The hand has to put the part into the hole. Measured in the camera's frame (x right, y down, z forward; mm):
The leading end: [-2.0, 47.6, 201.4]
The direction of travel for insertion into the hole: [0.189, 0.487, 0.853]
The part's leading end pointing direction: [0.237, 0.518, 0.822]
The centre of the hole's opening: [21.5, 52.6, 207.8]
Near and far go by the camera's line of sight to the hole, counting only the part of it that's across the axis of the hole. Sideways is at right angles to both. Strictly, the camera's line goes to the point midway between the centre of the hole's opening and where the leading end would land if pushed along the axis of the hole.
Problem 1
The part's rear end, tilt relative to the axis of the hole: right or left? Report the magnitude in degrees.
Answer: left, 1 degree
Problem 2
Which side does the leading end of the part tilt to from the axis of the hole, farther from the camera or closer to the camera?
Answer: closer
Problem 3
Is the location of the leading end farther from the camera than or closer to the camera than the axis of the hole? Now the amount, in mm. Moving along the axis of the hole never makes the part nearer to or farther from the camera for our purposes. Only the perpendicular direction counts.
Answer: farther, 11 mm
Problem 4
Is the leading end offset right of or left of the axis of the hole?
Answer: left
